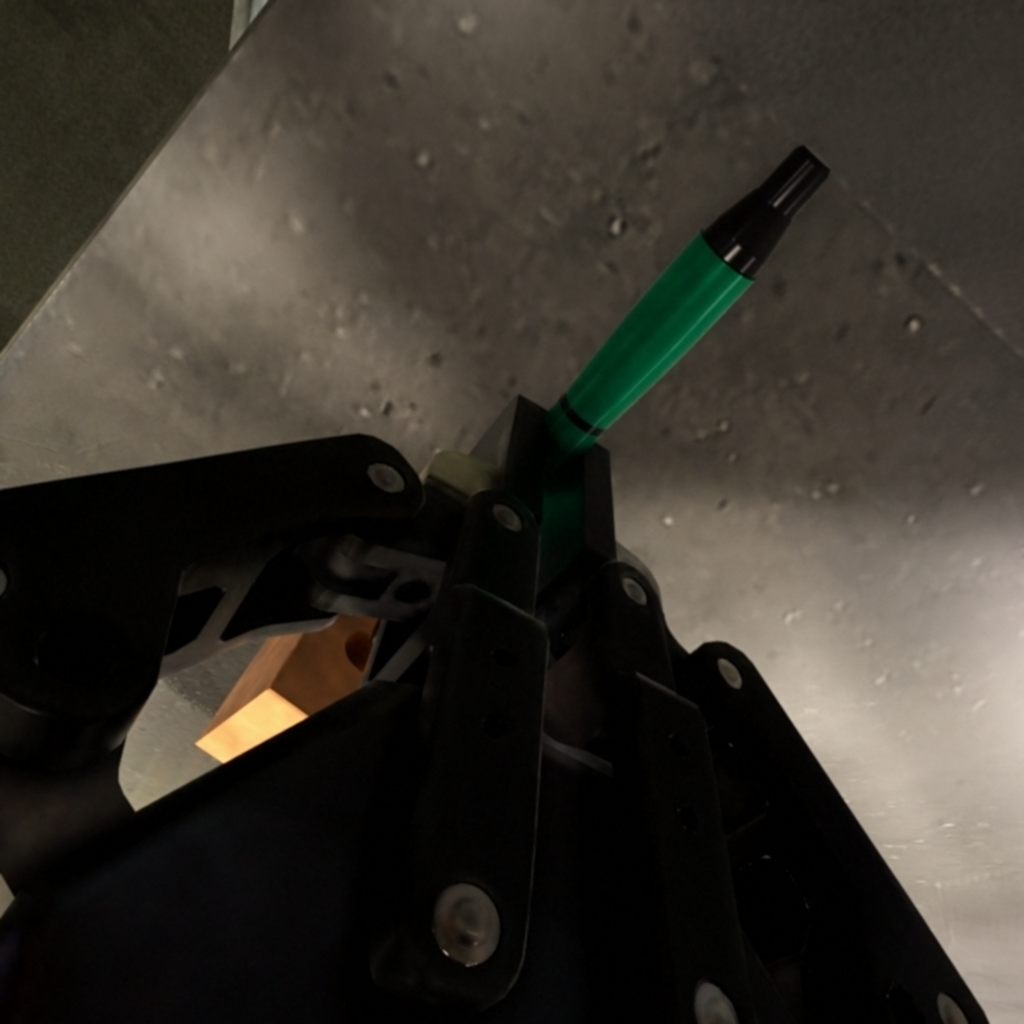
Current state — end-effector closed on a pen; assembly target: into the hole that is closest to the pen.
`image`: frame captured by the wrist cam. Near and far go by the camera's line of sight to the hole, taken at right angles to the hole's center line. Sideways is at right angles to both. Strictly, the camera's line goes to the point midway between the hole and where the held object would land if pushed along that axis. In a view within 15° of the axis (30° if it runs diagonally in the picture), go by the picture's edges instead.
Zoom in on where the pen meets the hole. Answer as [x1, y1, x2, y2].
[330, 600, 430, 700]
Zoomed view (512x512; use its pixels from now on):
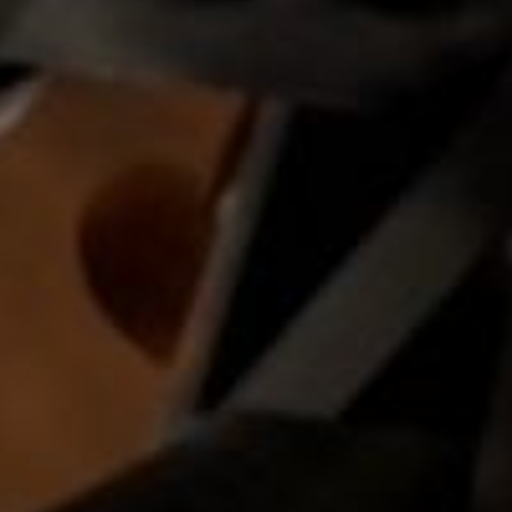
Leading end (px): (230, 212)
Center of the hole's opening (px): (171, 265)
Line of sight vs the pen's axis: 40°
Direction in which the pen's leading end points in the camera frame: [-0.55, 0.59, 0.59]
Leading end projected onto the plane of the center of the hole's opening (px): (203, 231)
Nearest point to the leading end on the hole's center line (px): (199, 245)
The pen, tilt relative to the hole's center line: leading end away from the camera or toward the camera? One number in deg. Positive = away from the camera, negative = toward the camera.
2
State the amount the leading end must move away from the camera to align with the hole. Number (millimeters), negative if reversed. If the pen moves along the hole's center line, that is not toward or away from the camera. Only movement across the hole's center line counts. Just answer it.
-3
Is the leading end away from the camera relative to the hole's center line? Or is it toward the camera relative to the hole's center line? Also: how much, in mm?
3 mm away
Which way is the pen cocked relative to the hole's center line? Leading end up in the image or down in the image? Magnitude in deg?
8° down
